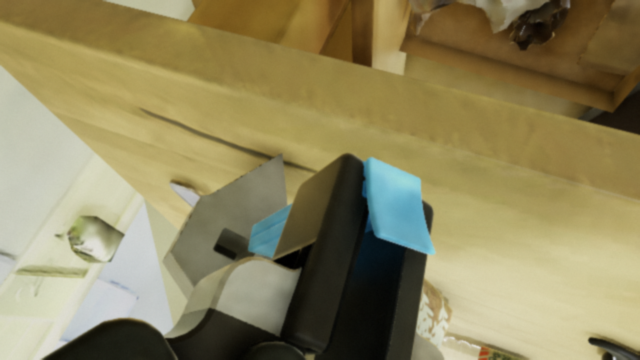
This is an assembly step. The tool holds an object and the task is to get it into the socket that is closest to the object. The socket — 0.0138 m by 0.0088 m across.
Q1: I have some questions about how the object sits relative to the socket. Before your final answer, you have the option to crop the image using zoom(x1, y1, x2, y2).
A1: zoom(170, 180, 310, 320)
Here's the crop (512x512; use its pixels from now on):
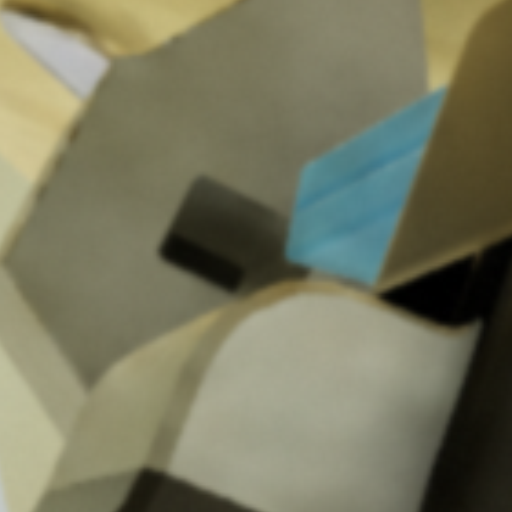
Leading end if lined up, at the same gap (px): [310, 213]
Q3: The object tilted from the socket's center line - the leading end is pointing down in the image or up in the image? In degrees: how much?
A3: Down, 5 deg
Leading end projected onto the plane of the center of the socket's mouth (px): [289, 263]
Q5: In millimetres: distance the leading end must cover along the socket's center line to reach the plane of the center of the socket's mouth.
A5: Unclear from nearly end-on: probably 20 to 36 mm. A side view would help.
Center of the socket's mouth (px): [242, 245]
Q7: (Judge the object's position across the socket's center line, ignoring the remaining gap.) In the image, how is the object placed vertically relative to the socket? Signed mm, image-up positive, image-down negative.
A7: -1 mm
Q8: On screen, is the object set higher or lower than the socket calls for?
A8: lower
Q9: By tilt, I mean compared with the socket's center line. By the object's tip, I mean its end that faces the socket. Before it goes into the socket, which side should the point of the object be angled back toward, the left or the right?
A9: It should be angled back toward the right.
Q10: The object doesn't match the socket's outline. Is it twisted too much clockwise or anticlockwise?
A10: anticlockwise
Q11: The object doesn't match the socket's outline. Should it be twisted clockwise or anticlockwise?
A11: clockwise
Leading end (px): [364, 233]
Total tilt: 10 deg
